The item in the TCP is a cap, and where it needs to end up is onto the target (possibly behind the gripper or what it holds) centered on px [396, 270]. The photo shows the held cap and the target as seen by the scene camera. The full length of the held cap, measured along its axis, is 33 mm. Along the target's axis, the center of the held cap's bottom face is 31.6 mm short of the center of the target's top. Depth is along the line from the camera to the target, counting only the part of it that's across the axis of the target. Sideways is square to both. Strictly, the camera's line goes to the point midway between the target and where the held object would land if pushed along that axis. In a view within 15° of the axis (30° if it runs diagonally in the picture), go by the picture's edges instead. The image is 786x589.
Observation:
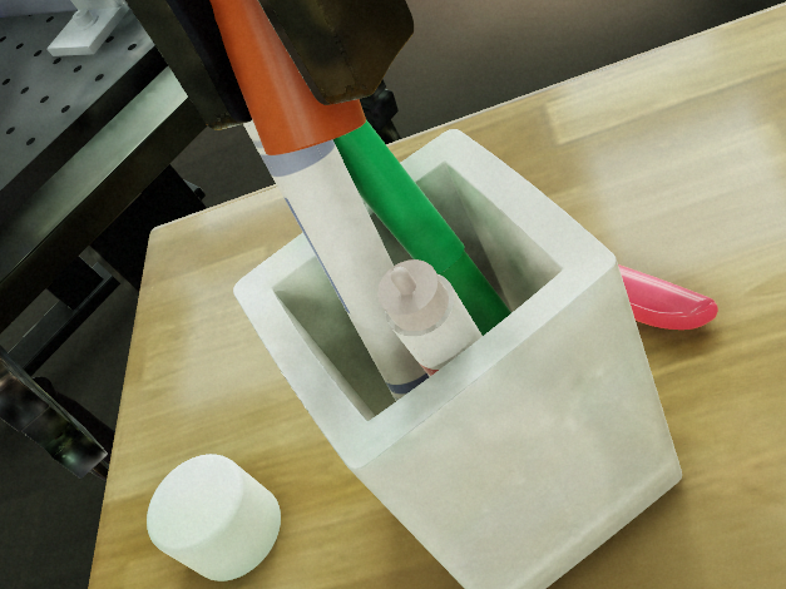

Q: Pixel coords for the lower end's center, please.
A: (316, 138)

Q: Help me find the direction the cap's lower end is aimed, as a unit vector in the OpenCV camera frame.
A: [0.27, 0.86, 0.44]

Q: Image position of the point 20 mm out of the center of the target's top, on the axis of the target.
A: (347, 192)

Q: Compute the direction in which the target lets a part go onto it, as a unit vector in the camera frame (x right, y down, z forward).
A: [0.32, 0.53, 0.79]

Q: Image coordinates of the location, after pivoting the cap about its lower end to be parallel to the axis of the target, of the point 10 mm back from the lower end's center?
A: (283, 84)

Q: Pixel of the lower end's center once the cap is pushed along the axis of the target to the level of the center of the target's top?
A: (398, 271)

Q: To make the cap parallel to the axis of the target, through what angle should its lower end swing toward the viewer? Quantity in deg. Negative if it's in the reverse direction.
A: -25.5

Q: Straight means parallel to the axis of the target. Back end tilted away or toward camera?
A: away

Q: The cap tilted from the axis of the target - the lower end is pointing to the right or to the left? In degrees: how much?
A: Left, 12.4°

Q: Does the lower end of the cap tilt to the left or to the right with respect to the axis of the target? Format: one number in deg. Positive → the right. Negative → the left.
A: -12.4
